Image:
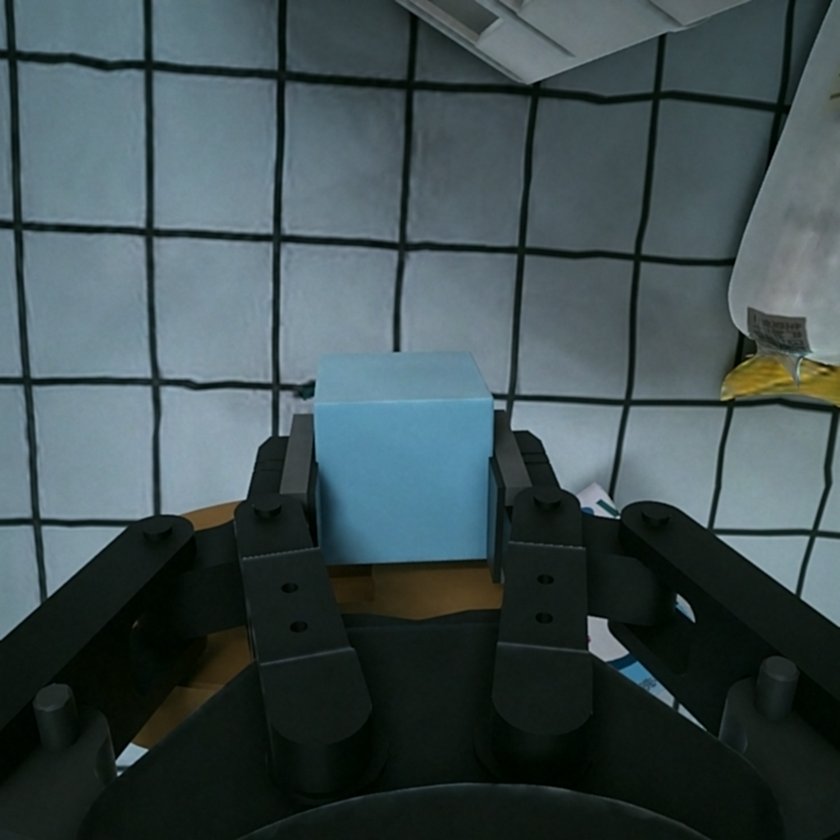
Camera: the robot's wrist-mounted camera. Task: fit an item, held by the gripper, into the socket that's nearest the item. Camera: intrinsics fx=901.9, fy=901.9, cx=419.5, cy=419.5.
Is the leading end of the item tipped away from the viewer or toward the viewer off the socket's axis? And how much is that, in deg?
Away, 4°
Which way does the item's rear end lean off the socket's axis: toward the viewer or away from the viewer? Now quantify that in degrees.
Toward, 4°
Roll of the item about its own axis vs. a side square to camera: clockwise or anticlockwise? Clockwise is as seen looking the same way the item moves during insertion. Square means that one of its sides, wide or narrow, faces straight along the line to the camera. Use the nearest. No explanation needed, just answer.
Anticlockwise
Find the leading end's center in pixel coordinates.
[401, 524]
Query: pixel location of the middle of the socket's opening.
[293, 567]
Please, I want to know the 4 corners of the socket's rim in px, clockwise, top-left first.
[223, 539], [371, 532], [375, 600], [200, 610]
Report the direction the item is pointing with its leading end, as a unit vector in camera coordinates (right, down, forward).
[0.00, 0.94, 0.34]
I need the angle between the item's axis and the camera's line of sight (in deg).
64°
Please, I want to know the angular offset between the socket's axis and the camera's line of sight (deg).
65°
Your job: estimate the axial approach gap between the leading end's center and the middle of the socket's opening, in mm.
9.8 mm
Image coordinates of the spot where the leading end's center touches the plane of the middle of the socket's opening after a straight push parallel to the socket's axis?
[402, 564]
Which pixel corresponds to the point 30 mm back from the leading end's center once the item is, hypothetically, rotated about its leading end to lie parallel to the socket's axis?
[398, 394]
